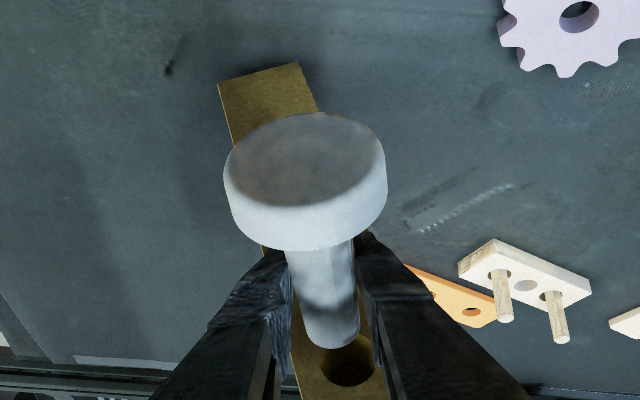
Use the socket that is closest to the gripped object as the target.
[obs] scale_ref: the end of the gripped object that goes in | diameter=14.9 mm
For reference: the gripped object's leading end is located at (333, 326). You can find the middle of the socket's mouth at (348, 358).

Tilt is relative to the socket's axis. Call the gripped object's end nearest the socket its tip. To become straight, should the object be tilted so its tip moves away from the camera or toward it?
It should be tilted so its tip moves away from the camera.
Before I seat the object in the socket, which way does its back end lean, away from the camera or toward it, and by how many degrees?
Away from the camera, by 8.8 degrees.
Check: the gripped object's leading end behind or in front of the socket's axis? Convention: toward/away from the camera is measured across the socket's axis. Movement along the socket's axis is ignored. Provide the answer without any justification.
Behind
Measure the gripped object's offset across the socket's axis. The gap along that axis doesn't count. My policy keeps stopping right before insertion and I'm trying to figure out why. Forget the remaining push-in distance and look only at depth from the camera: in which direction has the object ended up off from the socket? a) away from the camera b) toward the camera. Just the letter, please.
a
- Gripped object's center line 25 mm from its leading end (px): (321, 260)
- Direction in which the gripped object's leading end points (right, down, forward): [0.12, 0.73, 0.67]
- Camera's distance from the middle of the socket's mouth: 17.4 cm
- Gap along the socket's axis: 15.4 mm
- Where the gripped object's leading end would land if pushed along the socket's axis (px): (338, 352)
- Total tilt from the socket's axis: 8.8 deg
